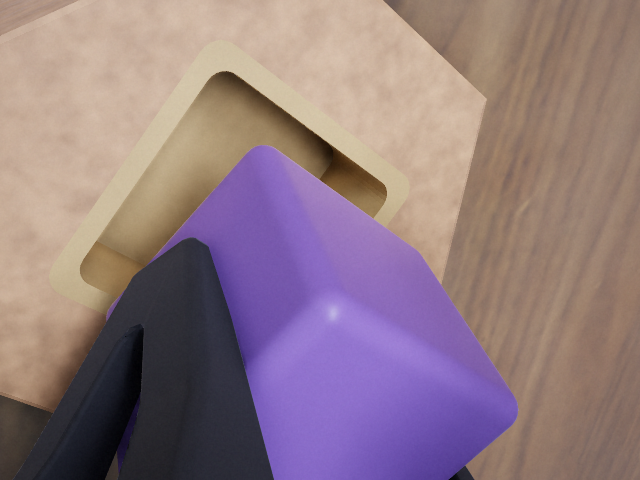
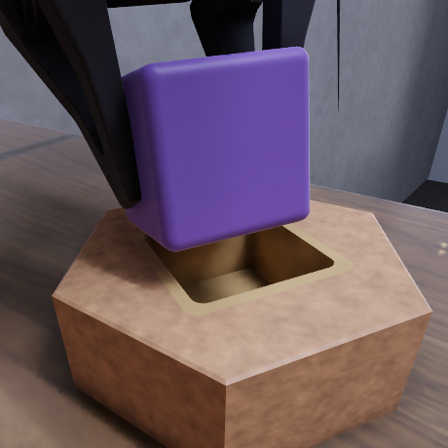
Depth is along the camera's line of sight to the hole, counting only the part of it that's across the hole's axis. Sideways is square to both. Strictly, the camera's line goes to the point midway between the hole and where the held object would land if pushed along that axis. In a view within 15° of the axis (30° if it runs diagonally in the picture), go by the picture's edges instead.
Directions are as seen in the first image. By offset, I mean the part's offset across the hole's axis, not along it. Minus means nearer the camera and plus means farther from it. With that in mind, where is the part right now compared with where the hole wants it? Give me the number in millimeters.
+6 mm

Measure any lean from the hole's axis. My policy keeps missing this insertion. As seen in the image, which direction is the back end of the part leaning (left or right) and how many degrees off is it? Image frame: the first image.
Left, 11 degrees

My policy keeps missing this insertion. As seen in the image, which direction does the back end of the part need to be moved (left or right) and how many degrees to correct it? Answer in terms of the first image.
Right, 11 degrees

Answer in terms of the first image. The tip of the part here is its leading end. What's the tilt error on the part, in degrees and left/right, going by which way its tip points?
11° right

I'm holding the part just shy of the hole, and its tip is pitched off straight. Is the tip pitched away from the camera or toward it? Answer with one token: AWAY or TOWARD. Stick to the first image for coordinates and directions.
TOWARD
